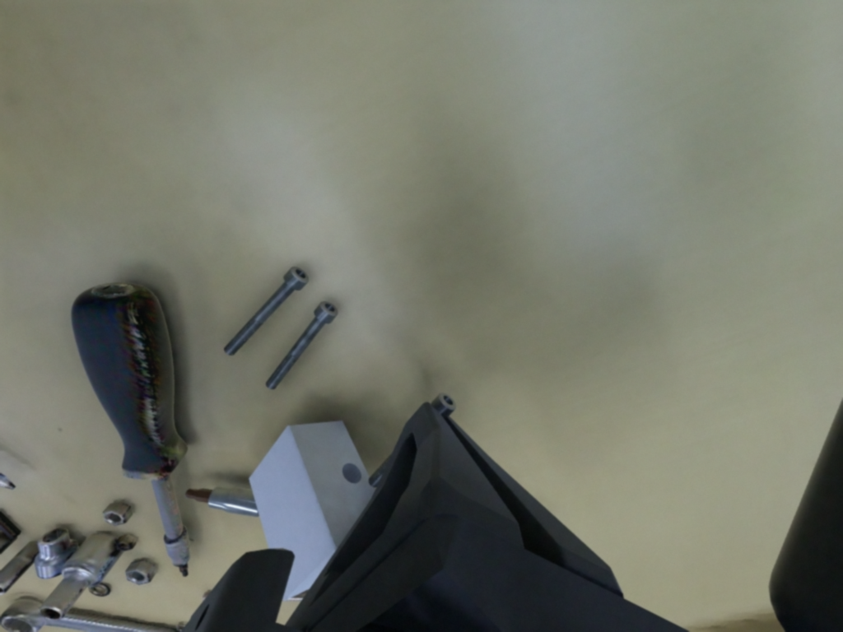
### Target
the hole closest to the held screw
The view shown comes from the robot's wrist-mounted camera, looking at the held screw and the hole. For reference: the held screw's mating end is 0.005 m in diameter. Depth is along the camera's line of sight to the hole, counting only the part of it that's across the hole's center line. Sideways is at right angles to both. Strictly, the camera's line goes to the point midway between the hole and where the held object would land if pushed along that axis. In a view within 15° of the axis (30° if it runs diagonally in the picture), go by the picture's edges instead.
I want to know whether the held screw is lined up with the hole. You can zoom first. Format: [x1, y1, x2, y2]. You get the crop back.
[320, 440, 420, 540]
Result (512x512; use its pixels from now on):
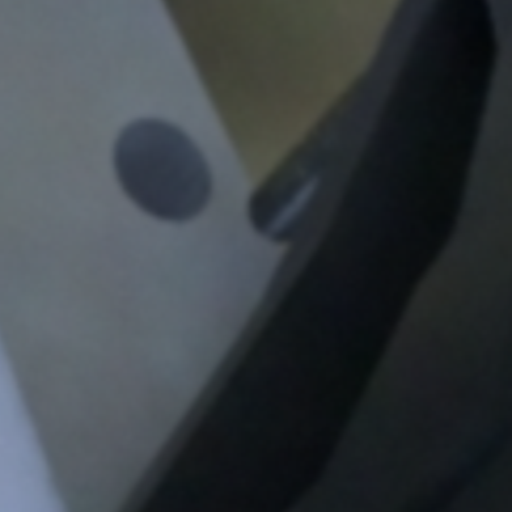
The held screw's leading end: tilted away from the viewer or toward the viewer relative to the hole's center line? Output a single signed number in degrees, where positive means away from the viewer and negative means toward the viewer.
-1
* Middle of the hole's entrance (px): (162, 169)
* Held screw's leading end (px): (270, 219)
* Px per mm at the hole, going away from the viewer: 9.2
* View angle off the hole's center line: 46 deg
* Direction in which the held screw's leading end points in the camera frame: [-0.59, 0.74, 0.33]
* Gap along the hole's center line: 3.5 mm
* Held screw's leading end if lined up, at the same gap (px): (185, 144)
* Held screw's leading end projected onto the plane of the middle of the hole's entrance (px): (247, 243)
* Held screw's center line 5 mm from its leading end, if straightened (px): (303, 183)
